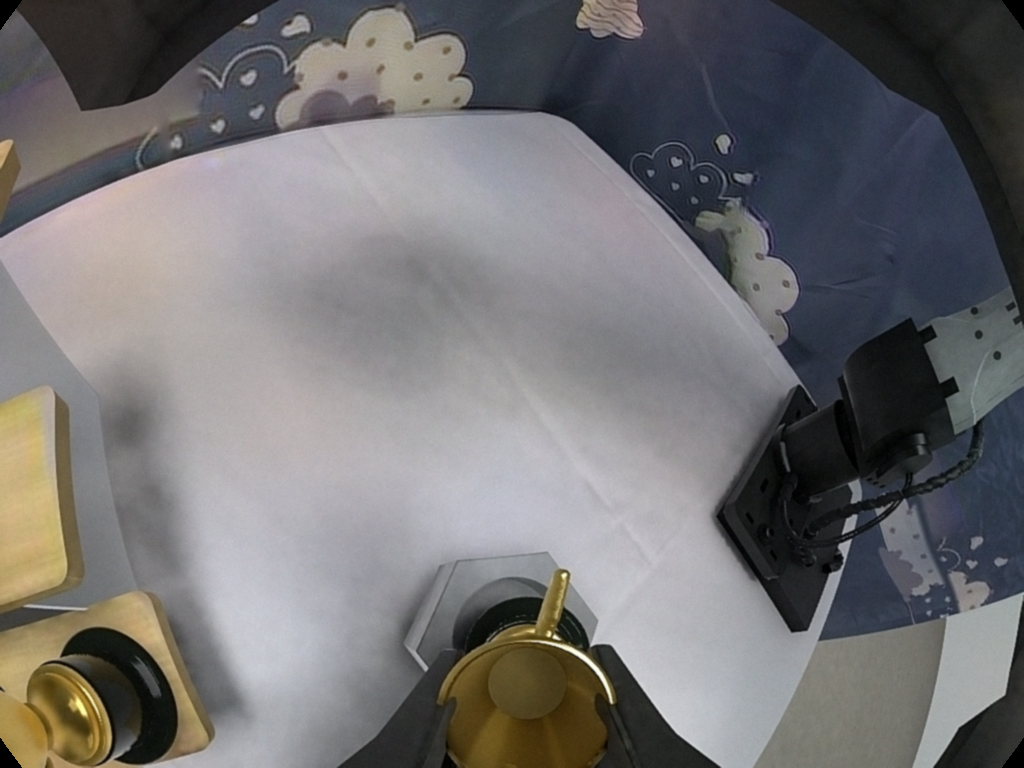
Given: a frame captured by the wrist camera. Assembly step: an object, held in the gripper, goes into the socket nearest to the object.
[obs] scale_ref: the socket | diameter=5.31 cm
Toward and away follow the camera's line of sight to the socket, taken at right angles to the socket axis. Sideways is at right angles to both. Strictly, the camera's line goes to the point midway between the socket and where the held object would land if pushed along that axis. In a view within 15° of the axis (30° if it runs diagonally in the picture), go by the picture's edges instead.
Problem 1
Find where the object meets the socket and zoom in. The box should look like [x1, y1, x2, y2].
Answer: [420, 288, 900, 768]
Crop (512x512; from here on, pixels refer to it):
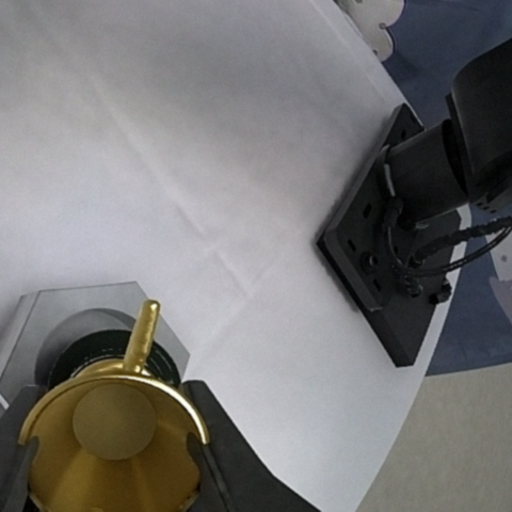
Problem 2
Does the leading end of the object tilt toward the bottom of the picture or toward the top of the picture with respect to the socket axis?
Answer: Up
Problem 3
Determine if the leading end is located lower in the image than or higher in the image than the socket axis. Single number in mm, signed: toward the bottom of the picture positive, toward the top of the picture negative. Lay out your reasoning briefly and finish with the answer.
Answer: Leading end at (114, 392), socket at (102, 373)
Gap along the axis ≈ 11.5 mm
Pushed straight in, it lands at (102, 389)
Its miss has a component of 14.9 px toward the bottom of the picture
Scale that way ≈ 2.48 px/mm
Offset = 14.9 / 2.48 = 6.0 mm
Final answer: +6.0
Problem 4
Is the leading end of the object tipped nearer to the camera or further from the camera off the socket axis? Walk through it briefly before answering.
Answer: Leading end at (114, 392)
50 mm back along its center line: (114, 414)
If it were straight, that would be at (193, 407)
The difference has a component of 66.5 px nearer to the camera
At about 3.3 px/mm, that's 66.5 / 3.3 = 20.2 mm
Its tail end leans asin(20.2 / 50) = 24° that way, so its leading end points further from the camera
Final answer: Further
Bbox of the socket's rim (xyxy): [34, 308, 162, 438]
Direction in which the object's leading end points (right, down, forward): [0.04, 0.49, 0.87]
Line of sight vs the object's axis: 7°
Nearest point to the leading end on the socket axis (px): (114, 375)
